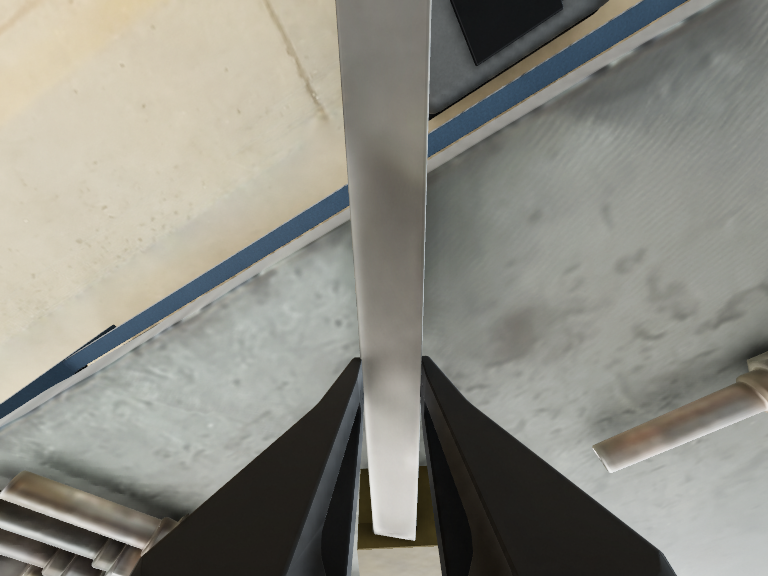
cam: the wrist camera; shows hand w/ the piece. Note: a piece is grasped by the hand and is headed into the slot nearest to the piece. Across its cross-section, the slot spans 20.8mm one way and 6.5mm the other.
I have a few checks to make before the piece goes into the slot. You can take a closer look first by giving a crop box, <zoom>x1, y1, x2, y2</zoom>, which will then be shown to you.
<zoom>300, 396, 480, 576</zoom>
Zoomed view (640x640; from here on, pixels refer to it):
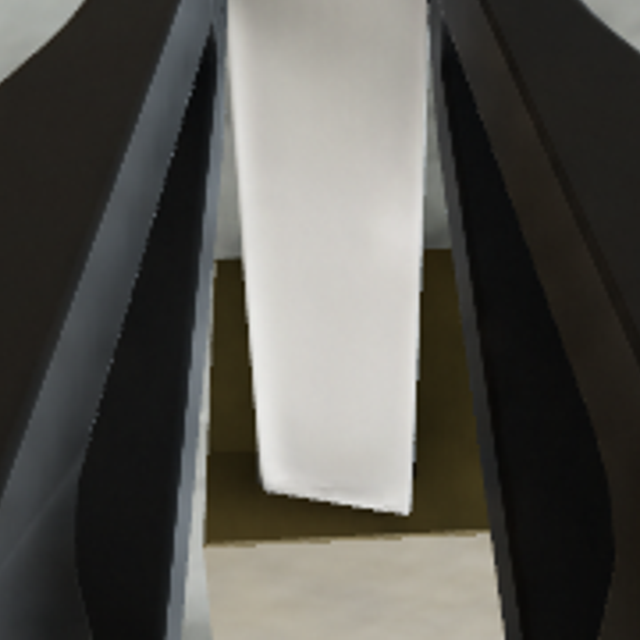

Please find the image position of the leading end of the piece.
(337, 483)

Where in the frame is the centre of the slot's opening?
(336, 454)

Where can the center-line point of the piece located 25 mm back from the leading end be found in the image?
(334, 359)

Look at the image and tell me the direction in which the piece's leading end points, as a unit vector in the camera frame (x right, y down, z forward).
[0.03, 0.91, 0.41]

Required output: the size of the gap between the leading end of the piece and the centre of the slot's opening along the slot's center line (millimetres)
0

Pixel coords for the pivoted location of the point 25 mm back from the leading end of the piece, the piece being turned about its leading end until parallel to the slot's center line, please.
(335, 361)

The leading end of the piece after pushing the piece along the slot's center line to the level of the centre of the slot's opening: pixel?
(337, 483)

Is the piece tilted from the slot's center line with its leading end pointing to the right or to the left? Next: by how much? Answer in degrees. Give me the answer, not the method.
0°

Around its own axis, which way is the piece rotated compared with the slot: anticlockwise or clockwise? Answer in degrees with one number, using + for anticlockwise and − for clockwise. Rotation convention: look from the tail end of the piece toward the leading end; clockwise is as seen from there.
-11

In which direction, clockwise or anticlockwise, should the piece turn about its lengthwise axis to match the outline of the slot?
Anticlockwise

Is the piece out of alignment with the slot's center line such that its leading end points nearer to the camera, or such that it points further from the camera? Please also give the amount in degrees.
0°

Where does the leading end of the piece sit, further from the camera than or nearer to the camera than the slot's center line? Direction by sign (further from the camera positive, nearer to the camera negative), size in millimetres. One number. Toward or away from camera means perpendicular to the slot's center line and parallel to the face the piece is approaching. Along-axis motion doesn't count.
-3

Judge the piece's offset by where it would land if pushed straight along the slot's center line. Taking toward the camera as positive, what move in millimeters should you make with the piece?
-3 mm

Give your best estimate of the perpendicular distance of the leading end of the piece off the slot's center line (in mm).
3
